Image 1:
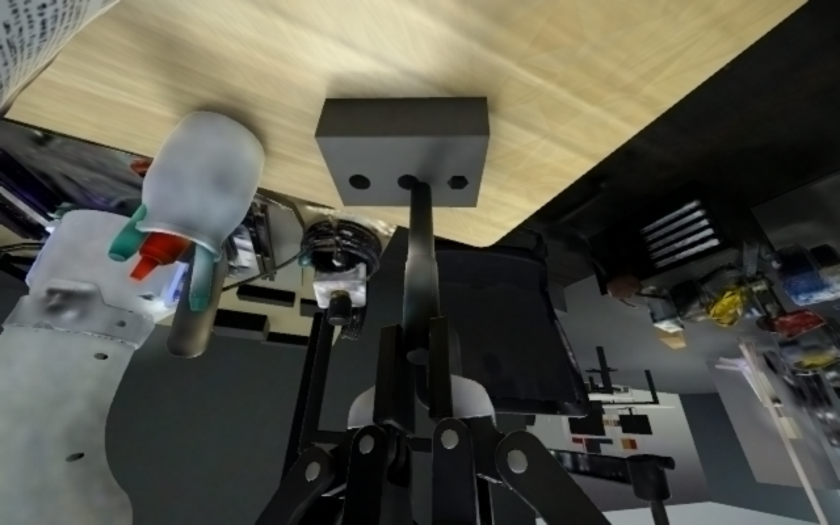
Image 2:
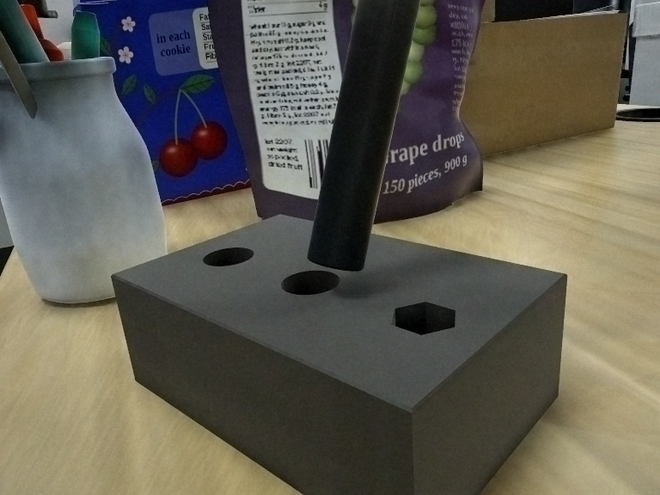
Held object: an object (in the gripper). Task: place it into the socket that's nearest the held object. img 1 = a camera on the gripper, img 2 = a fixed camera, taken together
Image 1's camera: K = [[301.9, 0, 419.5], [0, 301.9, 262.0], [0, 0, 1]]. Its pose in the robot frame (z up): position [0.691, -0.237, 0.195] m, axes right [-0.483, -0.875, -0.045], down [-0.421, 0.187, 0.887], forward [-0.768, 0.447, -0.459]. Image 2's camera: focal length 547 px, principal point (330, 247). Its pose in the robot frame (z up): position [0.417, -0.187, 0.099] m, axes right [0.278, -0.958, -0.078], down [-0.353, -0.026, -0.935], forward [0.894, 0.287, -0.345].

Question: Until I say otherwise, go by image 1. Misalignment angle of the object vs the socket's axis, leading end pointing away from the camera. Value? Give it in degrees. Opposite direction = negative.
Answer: 20
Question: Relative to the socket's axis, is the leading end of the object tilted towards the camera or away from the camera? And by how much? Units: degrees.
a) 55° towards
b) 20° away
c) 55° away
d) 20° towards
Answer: b
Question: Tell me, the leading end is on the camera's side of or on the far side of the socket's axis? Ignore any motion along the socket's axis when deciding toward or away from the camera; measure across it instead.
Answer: Camera's side
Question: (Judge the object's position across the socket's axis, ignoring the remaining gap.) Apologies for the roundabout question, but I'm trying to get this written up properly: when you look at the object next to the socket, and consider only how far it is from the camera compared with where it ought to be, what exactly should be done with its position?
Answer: Move it farther from the camera
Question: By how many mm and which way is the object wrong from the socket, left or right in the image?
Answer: 10 mm right
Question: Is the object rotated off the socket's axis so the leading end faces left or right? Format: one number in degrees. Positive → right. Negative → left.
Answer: -1
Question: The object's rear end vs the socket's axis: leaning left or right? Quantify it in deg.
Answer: 1° right
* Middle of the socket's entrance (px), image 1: (408, 182)
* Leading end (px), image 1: (421, 190)
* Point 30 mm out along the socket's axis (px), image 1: (405, 215)
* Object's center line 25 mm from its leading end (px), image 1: (421, 209)
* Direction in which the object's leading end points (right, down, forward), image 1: [0.00, -0.68, 0.74]
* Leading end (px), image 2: (334, 264)
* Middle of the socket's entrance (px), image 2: (310, 282)
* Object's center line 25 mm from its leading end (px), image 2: (354, 168)
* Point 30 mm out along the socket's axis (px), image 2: (299, 175)
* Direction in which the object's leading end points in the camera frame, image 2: [-0.20, 0.97, 0.13]
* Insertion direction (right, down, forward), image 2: [0.08, 0.94, 0.35]
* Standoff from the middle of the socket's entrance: 7 mm
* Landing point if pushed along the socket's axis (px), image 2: (336, 290)
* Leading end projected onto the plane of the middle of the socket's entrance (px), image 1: (421, 182)
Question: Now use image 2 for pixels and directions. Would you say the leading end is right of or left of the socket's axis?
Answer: Right
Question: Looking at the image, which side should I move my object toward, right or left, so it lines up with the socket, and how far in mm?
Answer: Left, 7 mm
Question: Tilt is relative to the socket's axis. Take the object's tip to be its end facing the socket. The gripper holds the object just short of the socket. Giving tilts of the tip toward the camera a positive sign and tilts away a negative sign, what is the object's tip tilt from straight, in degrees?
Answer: +12°
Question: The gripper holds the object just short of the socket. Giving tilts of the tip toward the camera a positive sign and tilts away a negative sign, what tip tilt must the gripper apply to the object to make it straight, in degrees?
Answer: -12°
